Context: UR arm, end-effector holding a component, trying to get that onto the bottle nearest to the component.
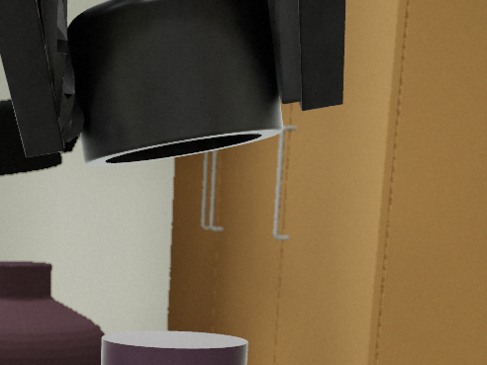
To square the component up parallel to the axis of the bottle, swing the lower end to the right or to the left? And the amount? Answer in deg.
left, 10°
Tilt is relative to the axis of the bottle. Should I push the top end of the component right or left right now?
Right
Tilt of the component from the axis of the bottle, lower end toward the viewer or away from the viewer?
toward
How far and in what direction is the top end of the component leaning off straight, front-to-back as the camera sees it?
2° away from the camera
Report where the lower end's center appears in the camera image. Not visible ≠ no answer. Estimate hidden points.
(182, 148)
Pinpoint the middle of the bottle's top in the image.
(174, 339)
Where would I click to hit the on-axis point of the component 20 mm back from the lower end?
(166, 26)
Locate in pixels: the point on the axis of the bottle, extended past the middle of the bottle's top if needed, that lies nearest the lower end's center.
(182, 149)
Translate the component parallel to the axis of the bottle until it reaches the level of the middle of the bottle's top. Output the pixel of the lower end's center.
(174, 340)
